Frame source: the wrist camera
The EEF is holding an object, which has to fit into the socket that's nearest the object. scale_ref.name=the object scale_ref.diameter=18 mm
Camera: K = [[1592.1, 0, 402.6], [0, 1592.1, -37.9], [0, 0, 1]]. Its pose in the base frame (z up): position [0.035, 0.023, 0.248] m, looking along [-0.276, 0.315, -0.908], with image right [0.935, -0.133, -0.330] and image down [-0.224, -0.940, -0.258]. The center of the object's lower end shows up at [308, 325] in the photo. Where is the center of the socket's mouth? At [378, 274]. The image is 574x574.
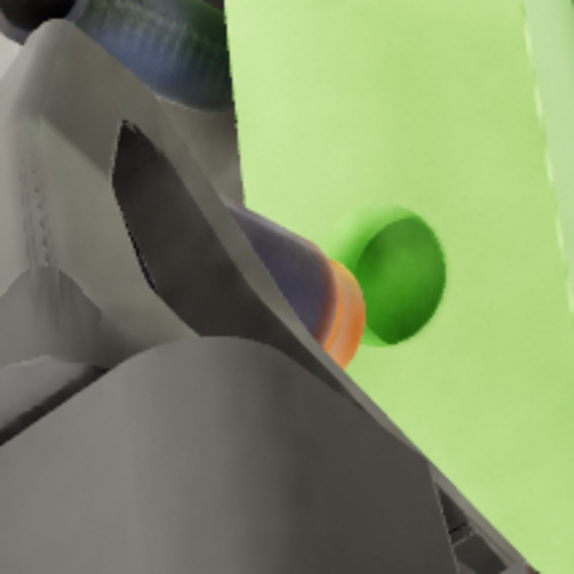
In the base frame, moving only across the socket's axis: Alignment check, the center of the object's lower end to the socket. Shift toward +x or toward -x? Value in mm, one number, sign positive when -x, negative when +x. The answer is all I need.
+1.0
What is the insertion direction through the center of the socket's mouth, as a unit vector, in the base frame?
[0.00, 0.00, -1.00]
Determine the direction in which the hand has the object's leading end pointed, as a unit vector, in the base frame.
[0.15, -0.21, -0.97]
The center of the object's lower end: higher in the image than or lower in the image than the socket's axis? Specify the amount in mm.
7.9 mm lower
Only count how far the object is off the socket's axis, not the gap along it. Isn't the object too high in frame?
No
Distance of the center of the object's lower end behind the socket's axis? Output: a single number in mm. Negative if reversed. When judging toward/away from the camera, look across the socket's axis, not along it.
-3.8
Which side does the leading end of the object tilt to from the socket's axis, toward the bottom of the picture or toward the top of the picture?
Down
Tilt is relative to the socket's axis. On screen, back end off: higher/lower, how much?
Higher, 8°
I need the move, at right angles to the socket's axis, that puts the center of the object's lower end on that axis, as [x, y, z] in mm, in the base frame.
[-1.0, 8.7, 0.0]
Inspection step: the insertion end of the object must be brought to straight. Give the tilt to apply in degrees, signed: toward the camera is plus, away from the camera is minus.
-12°
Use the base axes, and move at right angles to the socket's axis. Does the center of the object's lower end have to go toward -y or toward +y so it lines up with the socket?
+y
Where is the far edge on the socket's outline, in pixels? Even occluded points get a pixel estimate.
[314, 262]
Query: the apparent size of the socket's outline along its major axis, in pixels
144
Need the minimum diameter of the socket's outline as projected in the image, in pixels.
132
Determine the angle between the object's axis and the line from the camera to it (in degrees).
35
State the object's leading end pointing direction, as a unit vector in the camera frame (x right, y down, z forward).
[0.49, 0.41, 0.77]
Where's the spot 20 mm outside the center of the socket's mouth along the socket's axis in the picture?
[324, 261]
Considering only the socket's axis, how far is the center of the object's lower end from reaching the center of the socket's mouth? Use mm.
30.6 mm
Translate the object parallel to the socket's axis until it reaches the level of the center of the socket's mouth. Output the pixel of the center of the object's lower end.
[393, 336]
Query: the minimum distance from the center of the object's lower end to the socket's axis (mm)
8.8
